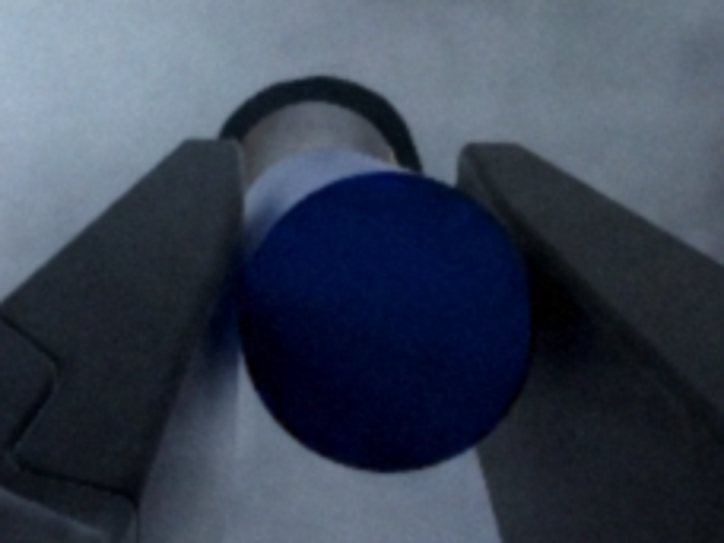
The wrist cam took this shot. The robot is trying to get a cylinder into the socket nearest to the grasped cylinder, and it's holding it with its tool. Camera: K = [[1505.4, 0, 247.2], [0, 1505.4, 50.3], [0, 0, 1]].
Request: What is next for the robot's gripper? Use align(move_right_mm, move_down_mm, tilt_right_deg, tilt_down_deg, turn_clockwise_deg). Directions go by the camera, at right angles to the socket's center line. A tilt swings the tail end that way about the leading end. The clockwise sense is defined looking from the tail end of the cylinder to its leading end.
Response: align(-0.8, -1.8, -2, 5, 0)

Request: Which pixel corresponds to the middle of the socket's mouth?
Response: (313, 187)

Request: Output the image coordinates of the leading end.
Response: (327, 240)

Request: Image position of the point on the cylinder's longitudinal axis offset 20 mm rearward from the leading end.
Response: (344, 263)

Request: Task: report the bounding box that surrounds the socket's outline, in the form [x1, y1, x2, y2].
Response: [228, 101, 399, 272]

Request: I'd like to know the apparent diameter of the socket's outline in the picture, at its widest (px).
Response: 172

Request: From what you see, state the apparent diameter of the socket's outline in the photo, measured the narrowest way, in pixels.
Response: 168

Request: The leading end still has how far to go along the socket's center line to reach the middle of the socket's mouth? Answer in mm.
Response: Unclear when looking along the axis: about 11 to 27 mm. A look from the side would settle it.

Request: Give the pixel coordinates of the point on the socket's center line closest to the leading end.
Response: (317, 219)
